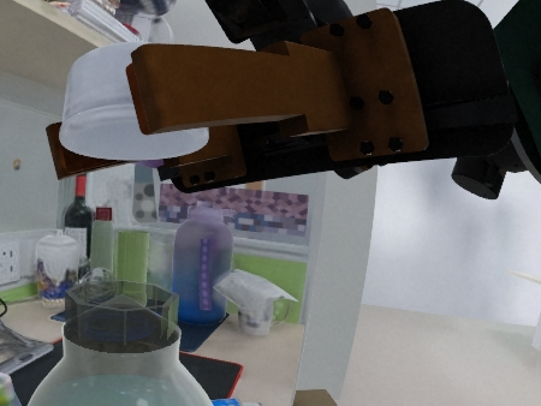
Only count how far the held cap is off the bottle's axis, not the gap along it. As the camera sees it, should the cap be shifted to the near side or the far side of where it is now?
the far side

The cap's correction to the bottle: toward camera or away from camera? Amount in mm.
Away from camera, 1.7 mm.

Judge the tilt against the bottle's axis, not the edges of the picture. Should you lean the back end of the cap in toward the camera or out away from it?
toward

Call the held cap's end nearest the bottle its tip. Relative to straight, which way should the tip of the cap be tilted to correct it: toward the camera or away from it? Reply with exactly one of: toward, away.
away

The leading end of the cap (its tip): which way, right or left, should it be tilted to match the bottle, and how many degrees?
Left, 4°

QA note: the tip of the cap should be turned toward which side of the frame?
Left
